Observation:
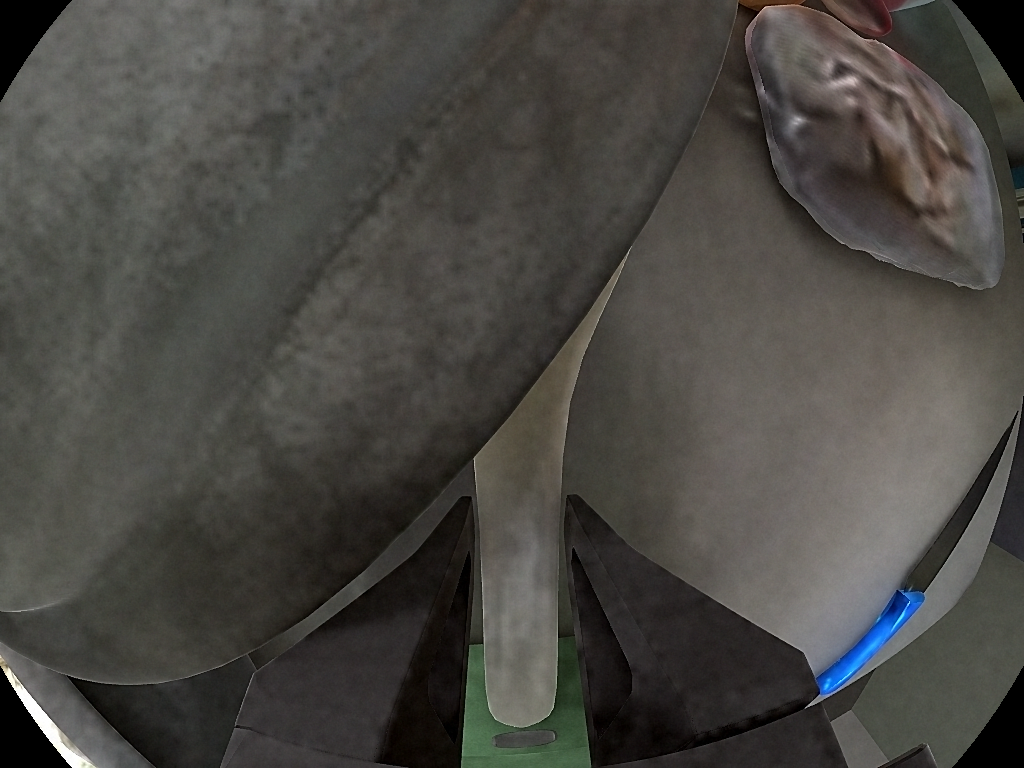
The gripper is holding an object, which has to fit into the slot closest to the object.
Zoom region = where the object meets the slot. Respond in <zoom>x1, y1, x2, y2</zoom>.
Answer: <zoom>390, 548, 610, 768</zoom>
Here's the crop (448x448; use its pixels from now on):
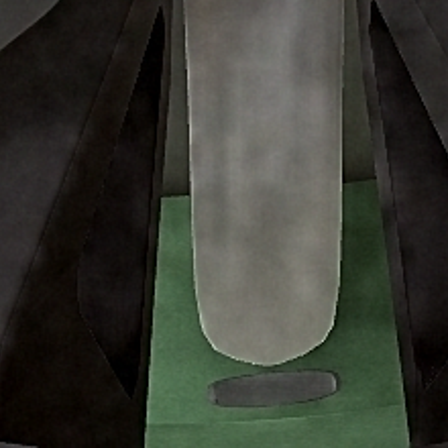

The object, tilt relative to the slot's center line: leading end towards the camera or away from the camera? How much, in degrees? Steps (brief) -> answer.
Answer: If it were straight, the object would be seen about 32° from end-on
It's seen about 31° from end-on
Its rear end leans 32 - 31 = 1° towards the camera, so its leading end points away from the camera
Answer: 1 deg away

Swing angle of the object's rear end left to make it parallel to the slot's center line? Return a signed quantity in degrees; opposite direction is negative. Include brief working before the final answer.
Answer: Leading end at (268, 350)
50 mm back along its center line: (267, 202)
If it were straight, that would be at (250, 199)
The difference has a component of 16.2 px right
At about 6.11 px/mm, that's 16.2 / 6.11 = 2.7 mm
Its rear end leans asin(2.7 / 50) = 3° that way, so its leading end points left
Answer: +3
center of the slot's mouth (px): (273, 388)
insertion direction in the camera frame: [0.07, 0.98, 0.18]
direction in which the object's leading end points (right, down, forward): [0.02, 0.98, 0.19]
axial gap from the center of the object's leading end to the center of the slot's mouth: 18.3 mm
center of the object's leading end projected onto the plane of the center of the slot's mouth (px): (273, 389)
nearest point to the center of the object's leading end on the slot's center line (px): (269, 349)
